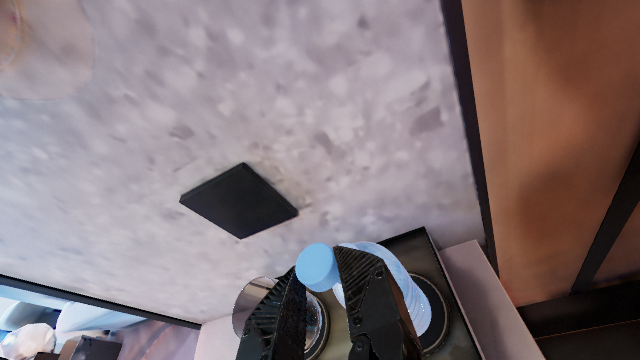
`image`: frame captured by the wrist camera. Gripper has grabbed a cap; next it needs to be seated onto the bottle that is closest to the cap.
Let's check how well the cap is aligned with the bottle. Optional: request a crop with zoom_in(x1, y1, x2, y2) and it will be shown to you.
zoom_in(270, 220, 390, 340)
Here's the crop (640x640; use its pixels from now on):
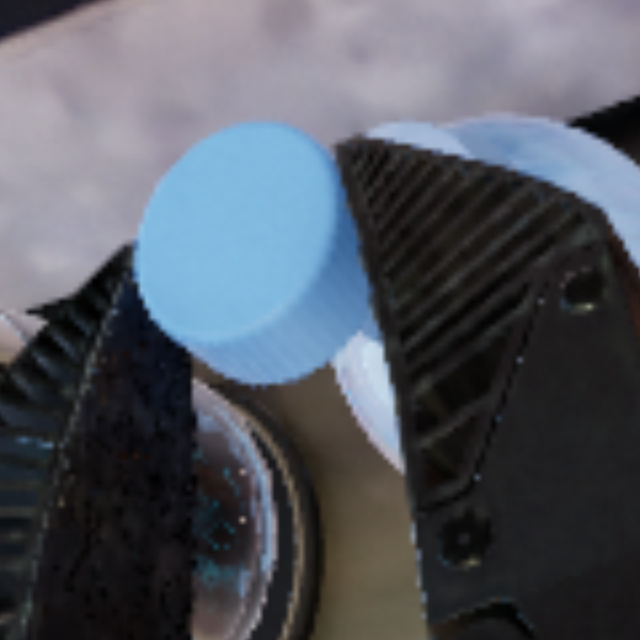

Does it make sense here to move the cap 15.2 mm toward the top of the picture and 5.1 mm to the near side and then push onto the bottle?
Not yet. Swing the cap's tail end 4° toward the bottom of the picture, pivoting on its leading end. Then make that move, and push it straight on.
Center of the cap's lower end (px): (282, 268)
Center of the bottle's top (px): (394, 208)
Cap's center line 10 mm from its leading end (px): (246, 237)
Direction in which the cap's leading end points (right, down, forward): [0.47, 0.63, 0.62]
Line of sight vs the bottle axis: 34°
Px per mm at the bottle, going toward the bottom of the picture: 7.5
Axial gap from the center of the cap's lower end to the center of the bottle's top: 6.3 mm
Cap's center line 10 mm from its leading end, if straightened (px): (243, 242)
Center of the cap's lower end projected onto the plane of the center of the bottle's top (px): (304, 284)
